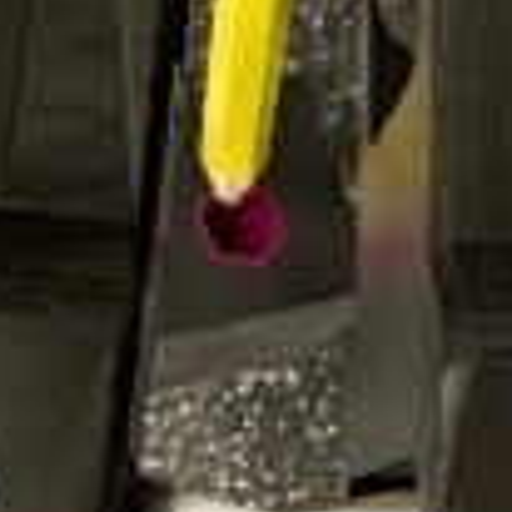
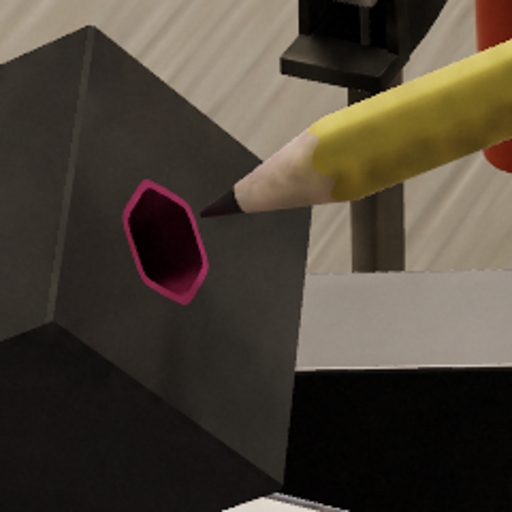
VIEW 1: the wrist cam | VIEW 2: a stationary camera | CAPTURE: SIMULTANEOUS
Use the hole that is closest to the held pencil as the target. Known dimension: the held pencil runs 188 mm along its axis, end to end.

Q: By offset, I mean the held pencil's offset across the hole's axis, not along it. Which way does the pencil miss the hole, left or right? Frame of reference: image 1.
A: left
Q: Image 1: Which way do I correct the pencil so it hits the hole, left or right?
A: right
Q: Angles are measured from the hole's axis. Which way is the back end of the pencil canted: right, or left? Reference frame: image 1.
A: It's canted left.
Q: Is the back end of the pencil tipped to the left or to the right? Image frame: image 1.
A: left
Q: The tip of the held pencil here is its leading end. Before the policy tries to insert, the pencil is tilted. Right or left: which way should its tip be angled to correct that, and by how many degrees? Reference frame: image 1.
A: Left, 12 degrees
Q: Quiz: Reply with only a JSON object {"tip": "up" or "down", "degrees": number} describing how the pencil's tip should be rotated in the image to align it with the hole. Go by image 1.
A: {"tip": "up", "degrees": 7}
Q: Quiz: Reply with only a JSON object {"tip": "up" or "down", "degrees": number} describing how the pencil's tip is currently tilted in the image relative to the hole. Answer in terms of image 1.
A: {"tip": "down", "degrees": 7}
